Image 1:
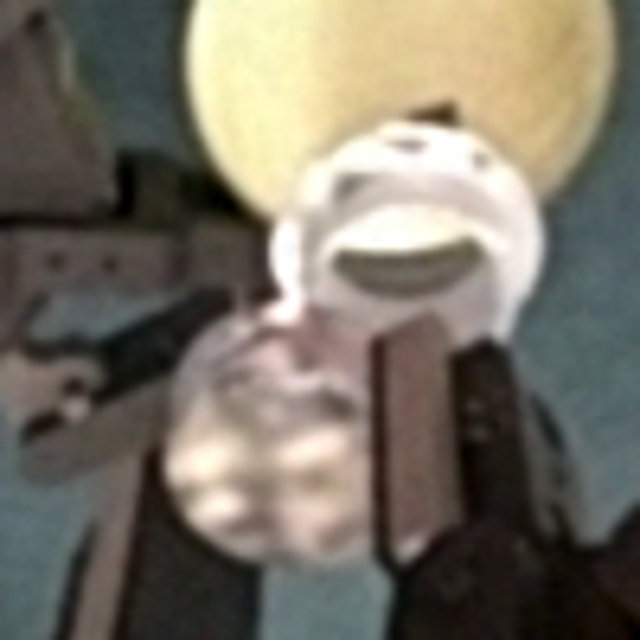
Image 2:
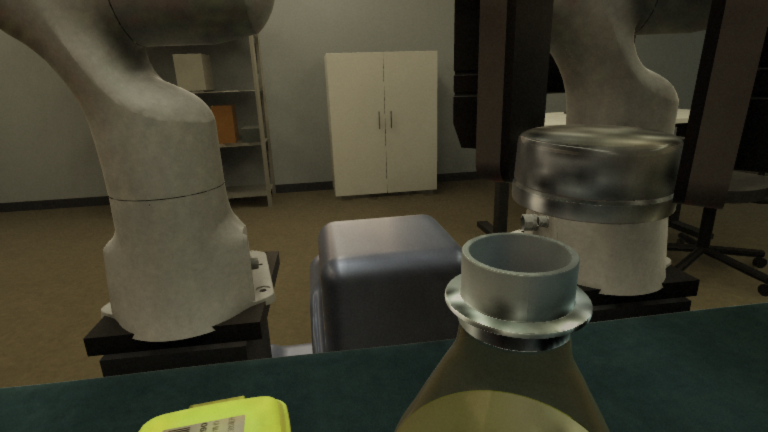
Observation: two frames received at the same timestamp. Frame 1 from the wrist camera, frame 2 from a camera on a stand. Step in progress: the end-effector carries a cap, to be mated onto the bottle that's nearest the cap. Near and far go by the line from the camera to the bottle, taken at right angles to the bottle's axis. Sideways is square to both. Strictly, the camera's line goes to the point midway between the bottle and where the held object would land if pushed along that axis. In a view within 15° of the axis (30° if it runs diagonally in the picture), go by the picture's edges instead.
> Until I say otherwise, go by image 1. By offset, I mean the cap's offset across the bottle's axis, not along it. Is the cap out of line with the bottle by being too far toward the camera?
No
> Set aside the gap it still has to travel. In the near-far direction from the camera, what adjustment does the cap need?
Move it nearer the camera.
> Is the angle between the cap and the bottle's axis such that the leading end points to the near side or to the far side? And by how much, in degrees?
far side, 1 degree
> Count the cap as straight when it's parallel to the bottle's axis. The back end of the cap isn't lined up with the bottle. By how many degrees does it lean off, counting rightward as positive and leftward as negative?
-2°
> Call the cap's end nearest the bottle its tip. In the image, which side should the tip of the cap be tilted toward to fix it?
Left
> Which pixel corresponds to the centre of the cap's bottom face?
(299,407)
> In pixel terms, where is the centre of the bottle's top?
(410,301)
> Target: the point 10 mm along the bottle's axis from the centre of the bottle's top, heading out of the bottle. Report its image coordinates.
(413,350)
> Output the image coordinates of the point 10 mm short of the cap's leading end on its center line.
(294,463)
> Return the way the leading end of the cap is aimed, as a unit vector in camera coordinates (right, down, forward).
[0.09, -0.62, 0.78]
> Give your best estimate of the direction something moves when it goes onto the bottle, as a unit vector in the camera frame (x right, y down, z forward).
[0.05, -0.63, 0.77]
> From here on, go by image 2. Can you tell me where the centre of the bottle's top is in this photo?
(518,250)
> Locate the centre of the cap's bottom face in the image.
(588,199)
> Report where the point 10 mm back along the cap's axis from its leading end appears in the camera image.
(594,146)
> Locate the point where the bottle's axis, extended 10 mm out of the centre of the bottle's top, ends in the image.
(521,207)
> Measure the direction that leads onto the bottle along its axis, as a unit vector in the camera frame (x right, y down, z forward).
[0.03, 0.96, 0.29]
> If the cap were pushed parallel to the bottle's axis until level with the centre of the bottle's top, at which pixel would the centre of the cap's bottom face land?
(580,267)
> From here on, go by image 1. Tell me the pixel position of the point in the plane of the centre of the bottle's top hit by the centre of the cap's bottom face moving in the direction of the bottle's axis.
(300,336)
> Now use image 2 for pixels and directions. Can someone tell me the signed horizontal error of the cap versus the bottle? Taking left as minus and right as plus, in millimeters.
+12.4 mm
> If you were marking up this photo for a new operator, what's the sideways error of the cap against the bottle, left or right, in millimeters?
Right, 12.4 mm
